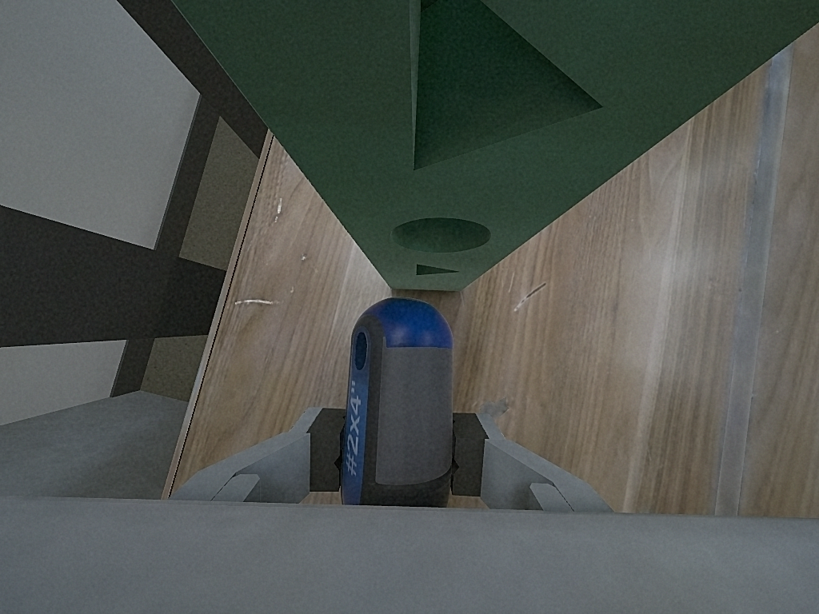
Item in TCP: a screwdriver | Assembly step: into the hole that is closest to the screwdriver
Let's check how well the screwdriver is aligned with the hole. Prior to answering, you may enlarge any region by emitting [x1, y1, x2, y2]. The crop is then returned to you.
[260, 170, 650, 560]
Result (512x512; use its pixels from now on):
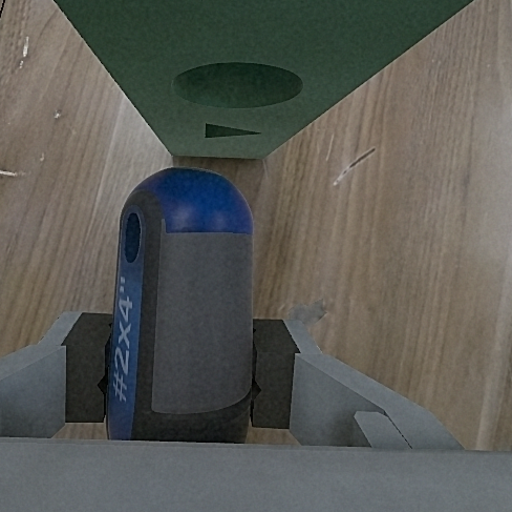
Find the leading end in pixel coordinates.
[189, 170]
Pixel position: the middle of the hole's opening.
[235, 89]
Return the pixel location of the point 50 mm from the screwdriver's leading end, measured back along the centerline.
[180, 377]
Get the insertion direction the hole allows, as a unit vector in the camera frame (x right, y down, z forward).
[0.04, -1.00, 0.06]
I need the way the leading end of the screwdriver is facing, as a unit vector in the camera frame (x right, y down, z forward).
[0.04, -0.98, 0.18]
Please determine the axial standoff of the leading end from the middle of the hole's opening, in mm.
22 mm
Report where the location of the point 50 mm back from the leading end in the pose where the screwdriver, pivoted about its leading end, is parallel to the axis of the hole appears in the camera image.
[180, 366]
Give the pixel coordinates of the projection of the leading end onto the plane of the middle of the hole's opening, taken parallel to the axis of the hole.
[193, 87]
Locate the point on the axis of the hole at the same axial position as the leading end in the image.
[232, 172]
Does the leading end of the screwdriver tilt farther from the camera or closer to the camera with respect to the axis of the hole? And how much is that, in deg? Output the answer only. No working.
farther, 7°
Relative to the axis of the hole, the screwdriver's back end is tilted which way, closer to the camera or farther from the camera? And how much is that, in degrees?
closer, 7°
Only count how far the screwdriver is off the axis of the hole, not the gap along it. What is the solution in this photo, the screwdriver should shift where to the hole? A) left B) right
B
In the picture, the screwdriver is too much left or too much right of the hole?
Too much left
